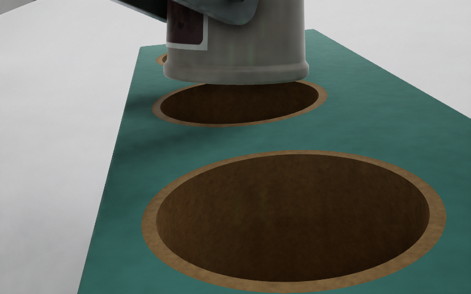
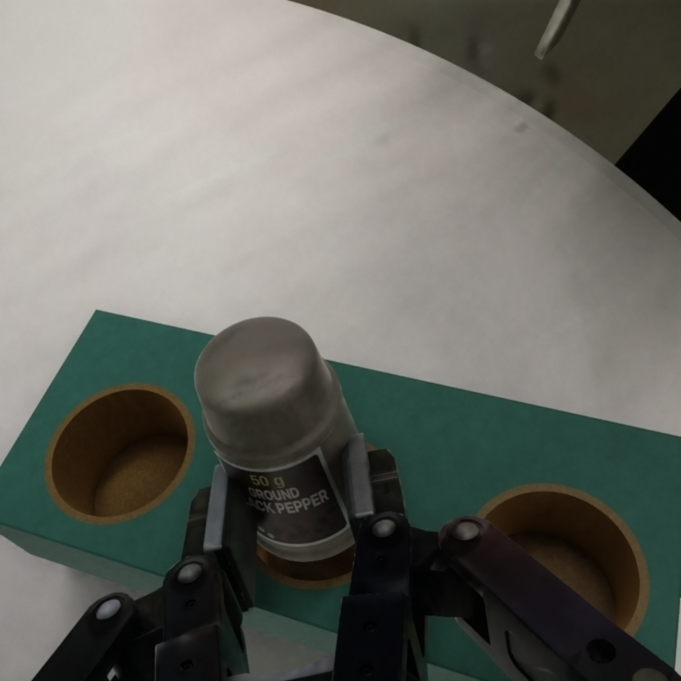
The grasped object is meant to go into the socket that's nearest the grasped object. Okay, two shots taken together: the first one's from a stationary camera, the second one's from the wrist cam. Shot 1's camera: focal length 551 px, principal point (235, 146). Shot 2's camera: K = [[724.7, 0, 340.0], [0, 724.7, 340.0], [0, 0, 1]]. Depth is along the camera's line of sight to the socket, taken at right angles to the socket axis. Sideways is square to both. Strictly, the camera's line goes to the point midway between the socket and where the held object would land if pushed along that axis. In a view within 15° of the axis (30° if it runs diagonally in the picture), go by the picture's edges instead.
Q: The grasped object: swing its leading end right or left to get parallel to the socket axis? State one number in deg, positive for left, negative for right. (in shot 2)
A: 0.6
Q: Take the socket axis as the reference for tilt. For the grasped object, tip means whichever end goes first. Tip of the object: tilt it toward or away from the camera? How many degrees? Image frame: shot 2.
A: Away, 8.8°
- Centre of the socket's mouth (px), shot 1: (239, 98)
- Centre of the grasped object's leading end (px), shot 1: (236, 76)
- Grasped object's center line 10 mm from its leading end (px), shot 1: (236, 43)
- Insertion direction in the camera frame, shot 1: [0.08, 0.93, 0.35]
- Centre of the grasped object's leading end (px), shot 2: (312, 496)
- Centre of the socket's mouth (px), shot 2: (317, 504)
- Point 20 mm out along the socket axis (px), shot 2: (307, 479)
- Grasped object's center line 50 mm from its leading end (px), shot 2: (272, 402)
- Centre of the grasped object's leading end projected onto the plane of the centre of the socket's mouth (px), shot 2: (315, 504)
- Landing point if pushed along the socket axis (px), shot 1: (237, 98)
